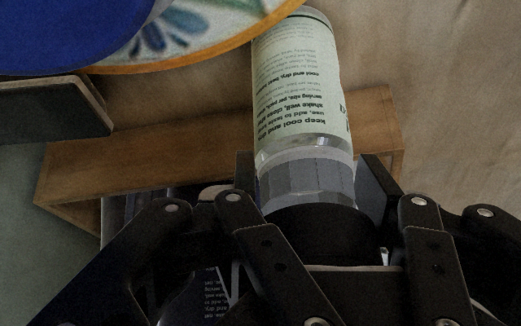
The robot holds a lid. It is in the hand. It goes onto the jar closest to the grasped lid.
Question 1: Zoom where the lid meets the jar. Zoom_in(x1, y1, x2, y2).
zoom_in(190, 66, 450, 326)
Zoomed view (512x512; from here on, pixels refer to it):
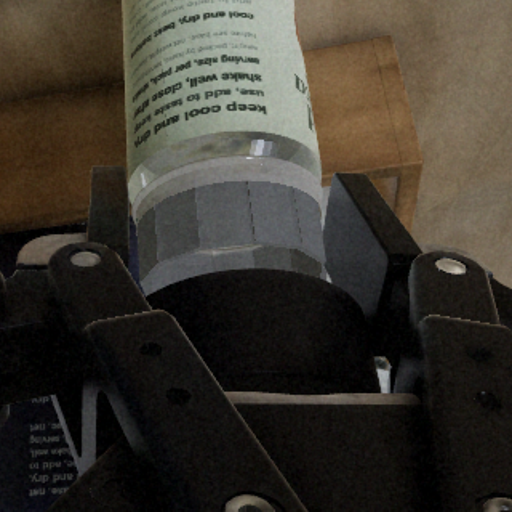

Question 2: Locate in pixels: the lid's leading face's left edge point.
(112, 352)

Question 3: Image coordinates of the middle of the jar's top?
(234, 281)

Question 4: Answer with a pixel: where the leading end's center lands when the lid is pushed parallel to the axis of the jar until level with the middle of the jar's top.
(227, 245)

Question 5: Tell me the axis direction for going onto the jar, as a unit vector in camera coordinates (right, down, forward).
[-0.05, -0.88, 0.48]

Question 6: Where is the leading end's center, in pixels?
(237, 340)

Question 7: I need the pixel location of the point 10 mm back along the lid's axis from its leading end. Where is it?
(243, 388)

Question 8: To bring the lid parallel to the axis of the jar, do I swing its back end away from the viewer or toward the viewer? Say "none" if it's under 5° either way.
away

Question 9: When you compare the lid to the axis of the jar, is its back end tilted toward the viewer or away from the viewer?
toward

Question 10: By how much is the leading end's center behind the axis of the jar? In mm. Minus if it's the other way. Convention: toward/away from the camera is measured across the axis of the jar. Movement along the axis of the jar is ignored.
-20.3

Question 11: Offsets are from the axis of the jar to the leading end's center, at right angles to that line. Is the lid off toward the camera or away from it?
toward

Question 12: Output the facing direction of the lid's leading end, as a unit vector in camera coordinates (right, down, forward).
[-0.02, -0.76, 0.65]

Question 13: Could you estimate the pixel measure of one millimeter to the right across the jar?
4.4

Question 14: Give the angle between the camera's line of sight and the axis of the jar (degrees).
68°

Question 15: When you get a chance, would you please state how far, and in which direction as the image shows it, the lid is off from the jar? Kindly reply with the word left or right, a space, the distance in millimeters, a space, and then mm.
left 0.8 mm

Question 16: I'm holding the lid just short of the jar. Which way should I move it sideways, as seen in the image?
Right.
